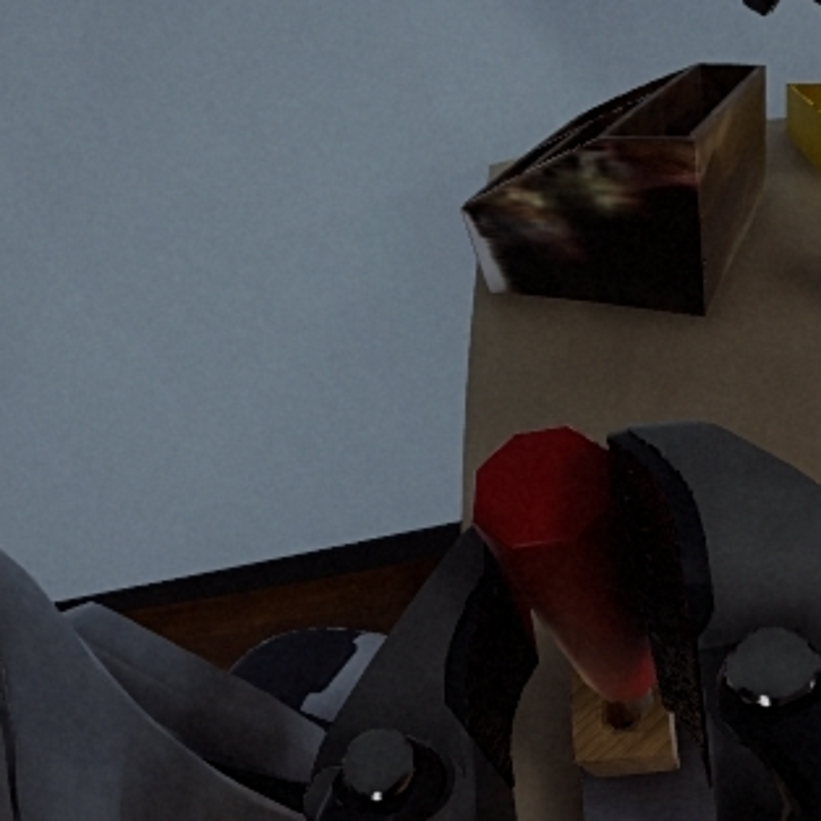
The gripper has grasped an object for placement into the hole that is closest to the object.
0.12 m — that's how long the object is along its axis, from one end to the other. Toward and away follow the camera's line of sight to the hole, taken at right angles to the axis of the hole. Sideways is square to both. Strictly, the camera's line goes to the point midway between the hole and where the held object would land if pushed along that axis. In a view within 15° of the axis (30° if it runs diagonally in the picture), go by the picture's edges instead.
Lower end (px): (639, 700)
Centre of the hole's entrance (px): (619, 711)
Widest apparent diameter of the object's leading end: 28 px
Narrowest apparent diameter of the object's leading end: 26 px
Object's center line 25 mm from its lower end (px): (629, 681)

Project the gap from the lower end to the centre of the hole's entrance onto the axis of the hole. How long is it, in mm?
Hard to tell from this far: about 0 to 13 mm. A closer look would settle it.
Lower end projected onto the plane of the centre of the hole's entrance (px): (639, 702)

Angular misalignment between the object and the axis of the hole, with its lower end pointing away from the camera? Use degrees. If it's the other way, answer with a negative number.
+2.9

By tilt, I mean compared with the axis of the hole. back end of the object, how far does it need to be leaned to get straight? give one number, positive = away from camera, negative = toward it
+2.9°

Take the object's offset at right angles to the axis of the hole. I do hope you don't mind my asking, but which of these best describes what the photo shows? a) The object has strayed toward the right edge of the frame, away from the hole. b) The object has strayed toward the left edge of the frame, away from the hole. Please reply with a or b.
a
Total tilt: 2.9°
